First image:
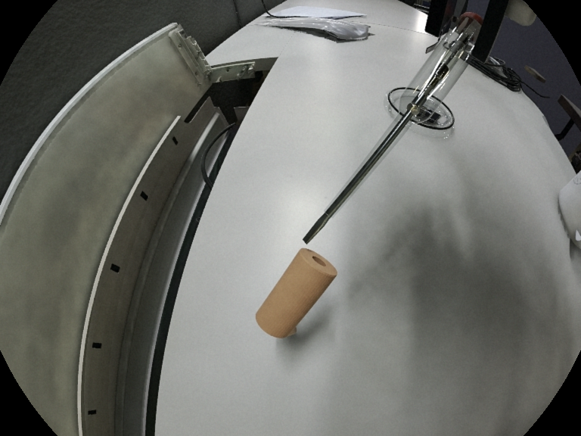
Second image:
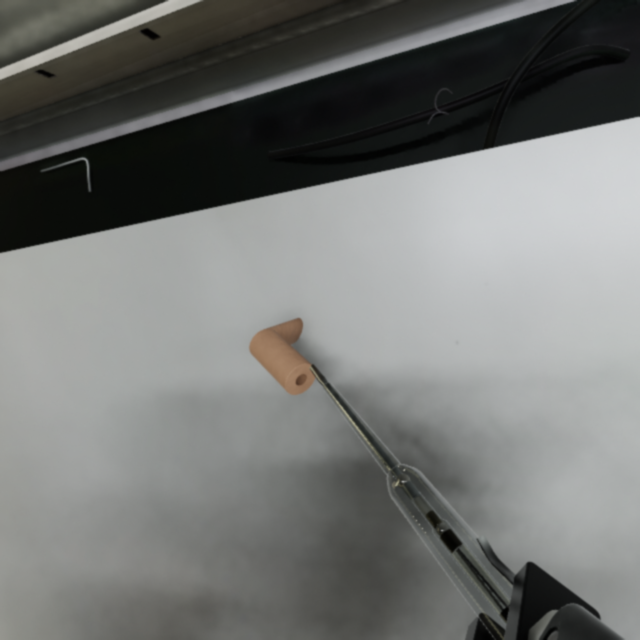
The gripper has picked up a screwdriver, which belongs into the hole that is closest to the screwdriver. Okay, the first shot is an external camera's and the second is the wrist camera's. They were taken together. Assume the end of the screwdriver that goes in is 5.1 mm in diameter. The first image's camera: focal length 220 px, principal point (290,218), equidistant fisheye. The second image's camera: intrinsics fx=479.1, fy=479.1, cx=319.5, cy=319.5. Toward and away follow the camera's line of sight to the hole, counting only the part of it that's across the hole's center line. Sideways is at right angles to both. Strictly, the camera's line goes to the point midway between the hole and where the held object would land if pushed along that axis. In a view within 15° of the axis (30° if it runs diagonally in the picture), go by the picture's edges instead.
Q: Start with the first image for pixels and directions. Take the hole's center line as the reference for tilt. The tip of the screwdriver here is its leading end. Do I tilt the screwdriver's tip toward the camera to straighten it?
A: Yes.
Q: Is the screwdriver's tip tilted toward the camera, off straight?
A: No.
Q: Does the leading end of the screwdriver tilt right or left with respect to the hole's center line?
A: Left
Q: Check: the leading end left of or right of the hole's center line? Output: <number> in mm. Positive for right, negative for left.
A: -8
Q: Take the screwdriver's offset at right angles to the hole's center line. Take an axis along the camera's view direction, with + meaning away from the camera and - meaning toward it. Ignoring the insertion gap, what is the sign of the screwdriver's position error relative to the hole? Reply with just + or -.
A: +
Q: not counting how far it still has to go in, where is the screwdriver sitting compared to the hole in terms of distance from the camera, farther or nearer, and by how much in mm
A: farther, 2 mm
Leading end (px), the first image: (304,242)
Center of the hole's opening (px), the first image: (319,261)
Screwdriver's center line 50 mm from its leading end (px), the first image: (390,137)
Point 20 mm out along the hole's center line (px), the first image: (350,215)
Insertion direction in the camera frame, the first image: [-0.52, 0.83, 0.19]
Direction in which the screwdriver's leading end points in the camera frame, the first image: [-0.61, 0.75, 0.24]
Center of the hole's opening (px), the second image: (301,379)
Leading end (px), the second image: (311,366)
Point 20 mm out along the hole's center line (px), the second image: (326,405)
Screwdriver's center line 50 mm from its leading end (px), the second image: (377,448)
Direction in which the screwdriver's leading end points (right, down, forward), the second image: [-0.52, -0.56, 0.65]
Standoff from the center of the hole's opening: 2 mm
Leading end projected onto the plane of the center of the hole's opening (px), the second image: (308,363)
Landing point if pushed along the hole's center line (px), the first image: (301,247)
